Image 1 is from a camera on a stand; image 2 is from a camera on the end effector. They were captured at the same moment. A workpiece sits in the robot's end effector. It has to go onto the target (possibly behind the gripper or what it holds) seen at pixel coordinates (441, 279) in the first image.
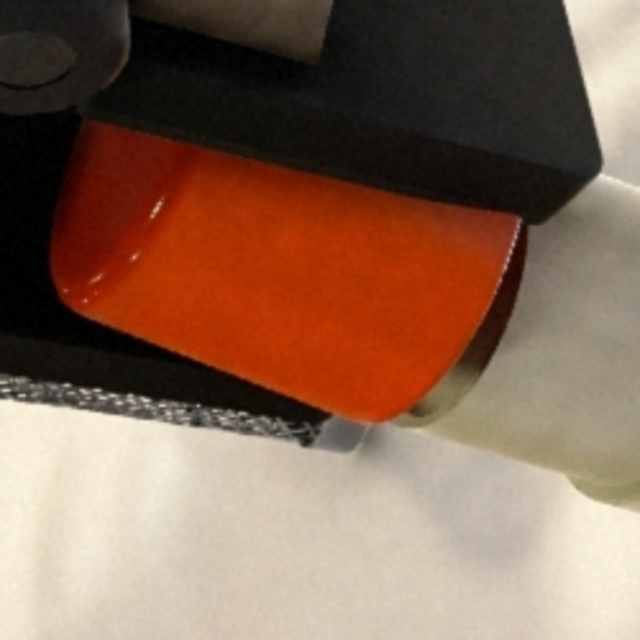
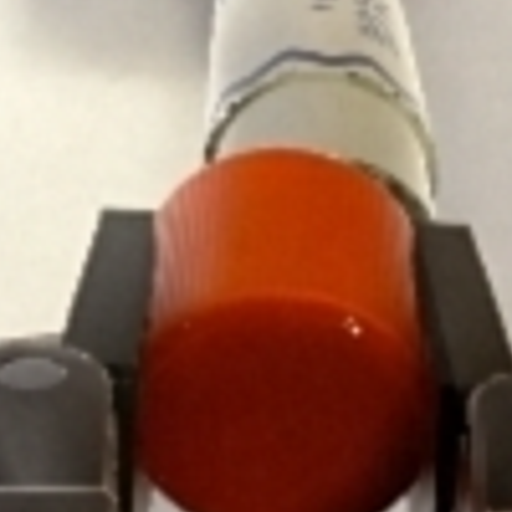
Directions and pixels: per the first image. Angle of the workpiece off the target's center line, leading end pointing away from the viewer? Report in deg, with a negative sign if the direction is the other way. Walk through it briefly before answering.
Leading end at [424, 251]
20 mm back along its center line: [187, 151]
If it were straight, that would be at [184, 173]
The difference has a component of 4.8 px away from the viewer
At about 5.18 px/mm, that's 4.8 / 5.18 = 0.9 mm
Its tail end leans asin(0.9 / 20) = 3° that way, so its leading end points toward the viewer
Final answer: -3
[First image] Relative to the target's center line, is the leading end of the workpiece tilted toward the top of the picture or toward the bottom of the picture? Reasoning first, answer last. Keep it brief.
Leading end at [424, 251]
20 mm back along its center line: [187, 151]
If it were straight, that would be at [184, 173]
The difference has a component of 22.1 px toward the top of the picture
At about 14.24 px/mm, that's 22.1 / 14.24 = 1.6 mm
Its tail end leans asin(1.6 / 20) = 5° that way, so its leading end points toward the bottom of the picture
Final answer: Down
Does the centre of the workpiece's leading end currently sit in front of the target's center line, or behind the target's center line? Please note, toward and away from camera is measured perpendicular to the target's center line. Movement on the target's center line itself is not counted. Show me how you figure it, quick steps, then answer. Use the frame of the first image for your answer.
The first image: leading end at [424, 251], target at [441, 279]
The second image: leading end at [280, 265], target at [325, 260]
Let g be the gap along the axis, d the offset away from the first image's camera, and s the offset downward in the first image
s ≈ -1.6 mm
In the first image it looks 1.8 mm out along the axis: 0.88 g + 0.48 d = 1.8
In the second image it looks -4.4 mm across the axis (right is positive): 0.68 d + 0.73 s = -4.4
Solving: g = 4.6 mm, d = -4.8 mm
Final answer: In front
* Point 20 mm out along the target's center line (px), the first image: [211, 206]
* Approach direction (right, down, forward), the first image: [0.84, 0.30, 0.45]
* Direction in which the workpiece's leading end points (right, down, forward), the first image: [0.83, 0.38, 0.40]
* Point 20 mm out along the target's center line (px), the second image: [333, 370]
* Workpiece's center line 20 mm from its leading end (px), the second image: [278, 396]
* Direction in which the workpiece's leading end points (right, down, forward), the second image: [0.10, -0.39, 0.92]
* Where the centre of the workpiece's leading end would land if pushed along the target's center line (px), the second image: [280, 242]
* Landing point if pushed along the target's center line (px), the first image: [476, 268]
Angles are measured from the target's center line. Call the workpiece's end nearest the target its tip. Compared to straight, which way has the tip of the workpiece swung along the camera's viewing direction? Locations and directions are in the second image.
Toward the camera
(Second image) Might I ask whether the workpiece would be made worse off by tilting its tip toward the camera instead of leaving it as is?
Yes
